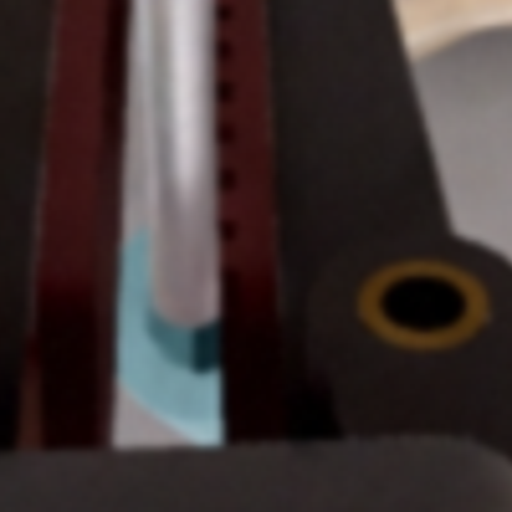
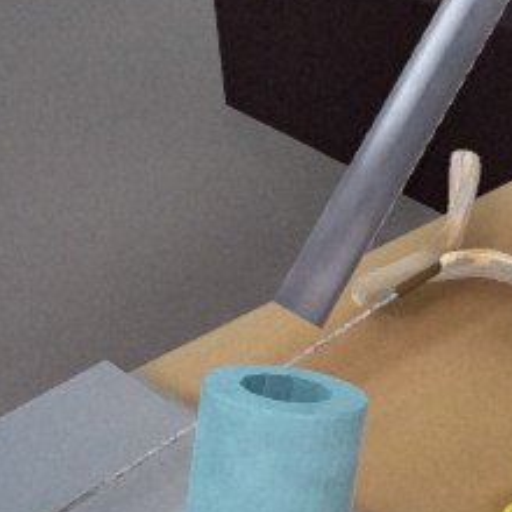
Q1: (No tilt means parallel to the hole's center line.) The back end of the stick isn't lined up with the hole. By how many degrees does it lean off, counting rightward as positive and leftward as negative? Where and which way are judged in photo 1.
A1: +8°
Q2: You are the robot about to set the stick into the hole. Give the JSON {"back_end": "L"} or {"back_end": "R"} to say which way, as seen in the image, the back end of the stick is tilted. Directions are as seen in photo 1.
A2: {"back_end": "R"}
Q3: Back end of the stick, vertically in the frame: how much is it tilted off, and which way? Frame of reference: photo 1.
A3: 22°, up
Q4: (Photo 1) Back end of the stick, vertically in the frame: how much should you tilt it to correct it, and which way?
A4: 22°, down
